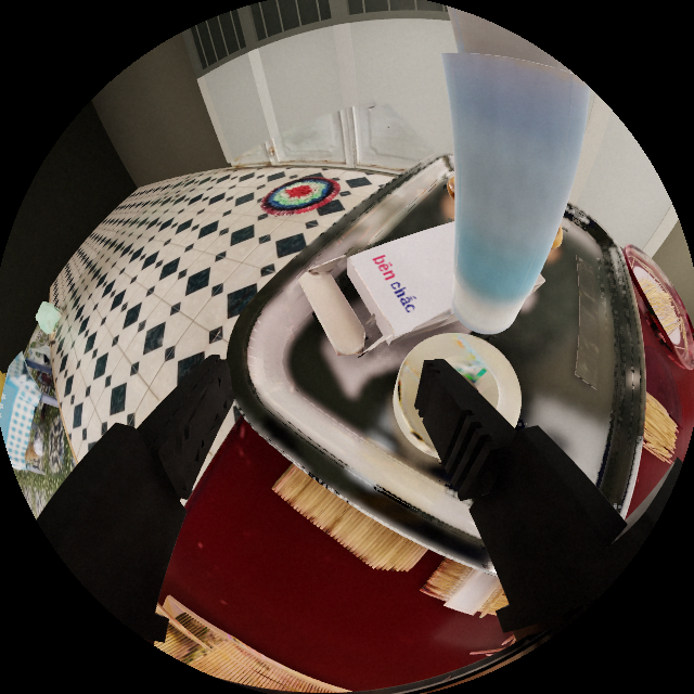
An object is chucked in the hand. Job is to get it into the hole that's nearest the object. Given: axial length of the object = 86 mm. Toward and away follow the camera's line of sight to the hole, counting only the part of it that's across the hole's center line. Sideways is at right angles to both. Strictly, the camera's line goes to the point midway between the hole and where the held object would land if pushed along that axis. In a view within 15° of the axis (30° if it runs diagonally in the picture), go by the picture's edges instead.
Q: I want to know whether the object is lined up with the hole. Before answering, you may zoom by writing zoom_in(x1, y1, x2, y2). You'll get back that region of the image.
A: zoom_in(264, 90, 694, 520)
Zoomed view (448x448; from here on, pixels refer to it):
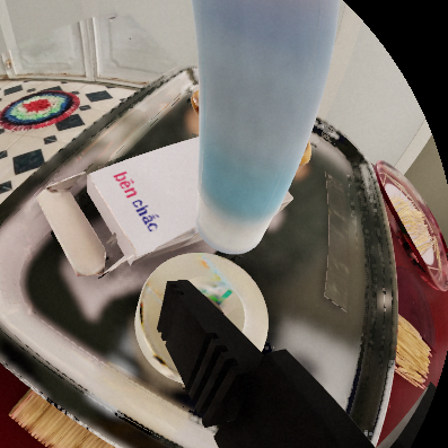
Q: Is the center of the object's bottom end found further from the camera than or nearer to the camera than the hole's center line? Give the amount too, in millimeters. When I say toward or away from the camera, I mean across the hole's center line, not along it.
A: further, 14.5 mm
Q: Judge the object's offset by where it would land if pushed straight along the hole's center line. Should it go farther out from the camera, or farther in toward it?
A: Farther in toward the camera, 14.5 mm.
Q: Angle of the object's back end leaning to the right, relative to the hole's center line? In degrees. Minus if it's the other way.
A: -5.9
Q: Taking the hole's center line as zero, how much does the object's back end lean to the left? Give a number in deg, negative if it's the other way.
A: 5.9
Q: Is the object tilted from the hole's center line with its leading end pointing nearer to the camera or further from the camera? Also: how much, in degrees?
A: further, 10.5 degrees
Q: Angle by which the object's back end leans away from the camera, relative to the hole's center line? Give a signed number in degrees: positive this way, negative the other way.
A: -10.5
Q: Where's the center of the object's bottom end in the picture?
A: (230, 221)
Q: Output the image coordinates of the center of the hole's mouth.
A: (209, 312)
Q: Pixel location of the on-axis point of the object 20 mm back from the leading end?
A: (243, 172)
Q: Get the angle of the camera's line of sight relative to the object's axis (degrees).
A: 35.8 degrees
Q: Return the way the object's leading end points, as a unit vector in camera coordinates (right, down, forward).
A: [0.30, 0.40, 0.87]
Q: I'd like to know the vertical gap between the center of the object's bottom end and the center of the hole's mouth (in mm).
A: 25.2 mm
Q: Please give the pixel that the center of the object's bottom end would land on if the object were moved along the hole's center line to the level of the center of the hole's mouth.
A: (205, 262)
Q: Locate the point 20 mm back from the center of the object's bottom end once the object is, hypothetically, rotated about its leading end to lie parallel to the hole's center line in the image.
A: (257, 170)
